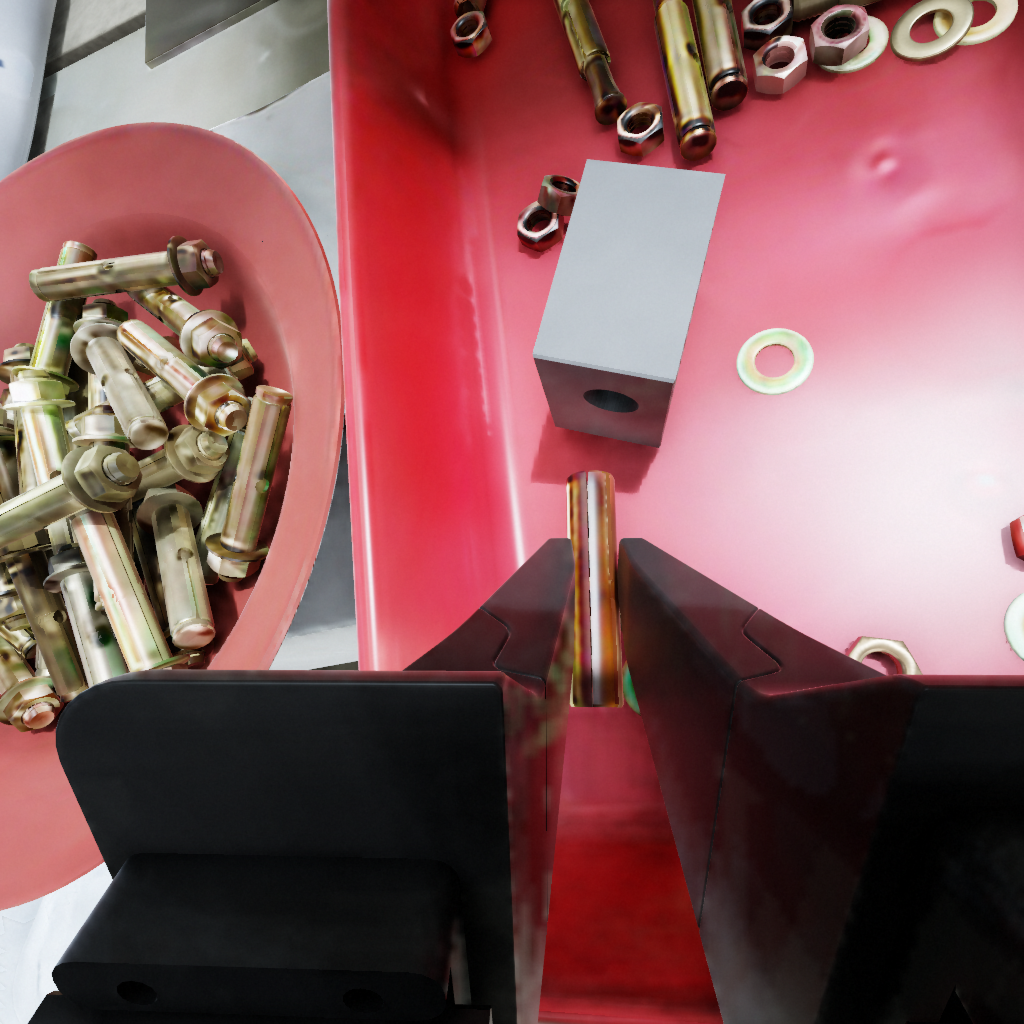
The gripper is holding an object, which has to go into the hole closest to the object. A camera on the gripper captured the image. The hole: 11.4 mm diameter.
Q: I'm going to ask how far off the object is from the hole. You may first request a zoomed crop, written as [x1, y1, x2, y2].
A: [390, 380, 740, 730]
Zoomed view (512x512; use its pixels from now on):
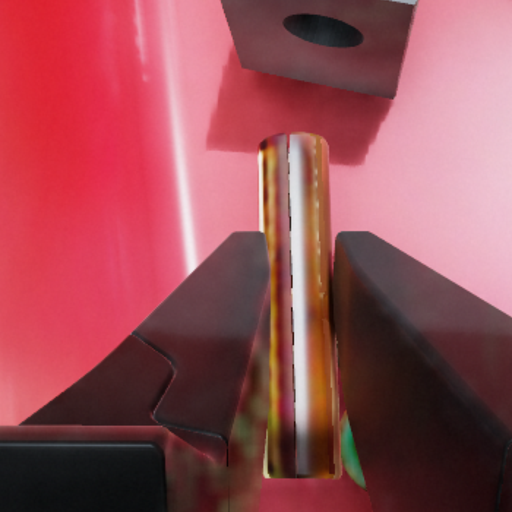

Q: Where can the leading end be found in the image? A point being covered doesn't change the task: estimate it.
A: (292, 143)

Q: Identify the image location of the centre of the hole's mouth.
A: (322, 31)

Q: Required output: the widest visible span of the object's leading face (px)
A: 71 px

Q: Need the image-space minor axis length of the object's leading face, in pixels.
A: 25 px

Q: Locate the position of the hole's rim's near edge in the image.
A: (326, 16)

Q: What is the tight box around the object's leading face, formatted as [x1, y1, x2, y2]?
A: [257, 131, 328, 155]

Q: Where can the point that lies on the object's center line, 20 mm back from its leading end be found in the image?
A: (296, 291)

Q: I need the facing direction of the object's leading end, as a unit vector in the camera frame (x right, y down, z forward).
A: [0.01, -0.95, 0.30]

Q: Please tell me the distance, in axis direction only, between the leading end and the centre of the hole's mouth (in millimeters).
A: 17.1 mm

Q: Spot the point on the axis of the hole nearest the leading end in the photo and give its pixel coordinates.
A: (292, 147)

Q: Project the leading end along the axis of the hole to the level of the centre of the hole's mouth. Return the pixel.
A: (323, 25)

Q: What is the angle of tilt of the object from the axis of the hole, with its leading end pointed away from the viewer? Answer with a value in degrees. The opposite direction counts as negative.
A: 9

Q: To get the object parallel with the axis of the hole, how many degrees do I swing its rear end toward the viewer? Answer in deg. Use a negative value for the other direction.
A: -9

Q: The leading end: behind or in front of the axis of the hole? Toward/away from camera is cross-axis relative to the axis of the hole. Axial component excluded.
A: in front

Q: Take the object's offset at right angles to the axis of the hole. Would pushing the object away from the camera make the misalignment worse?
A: No

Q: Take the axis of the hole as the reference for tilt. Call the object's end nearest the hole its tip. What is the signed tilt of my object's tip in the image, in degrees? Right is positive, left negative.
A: -15°

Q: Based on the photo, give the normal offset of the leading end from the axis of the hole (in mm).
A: 2.4 mm
